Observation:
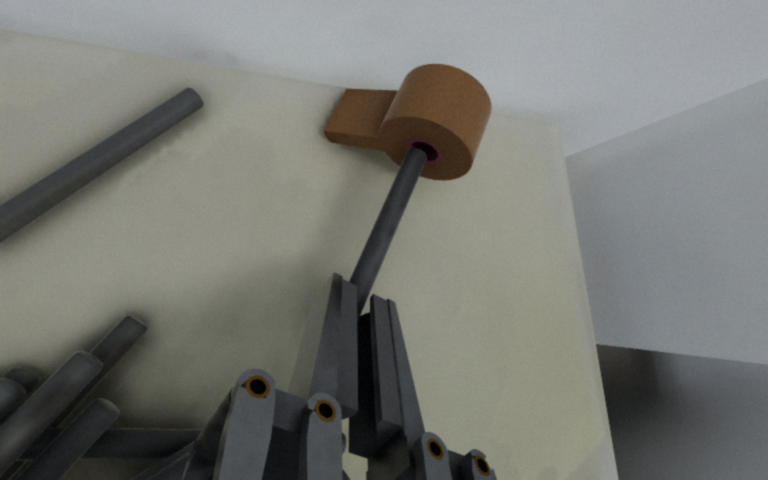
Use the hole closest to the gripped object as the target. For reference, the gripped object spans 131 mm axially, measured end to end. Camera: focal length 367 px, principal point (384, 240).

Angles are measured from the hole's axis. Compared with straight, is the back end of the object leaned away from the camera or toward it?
Away from the camera
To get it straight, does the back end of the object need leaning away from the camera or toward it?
Toward the camera
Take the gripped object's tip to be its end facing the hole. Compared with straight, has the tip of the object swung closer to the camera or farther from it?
closer
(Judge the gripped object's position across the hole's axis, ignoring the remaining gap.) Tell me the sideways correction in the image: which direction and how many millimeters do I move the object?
Right, 2.7 mm
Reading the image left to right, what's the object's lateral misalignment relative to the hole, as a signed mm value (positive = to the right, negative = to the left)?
-2.7 mm
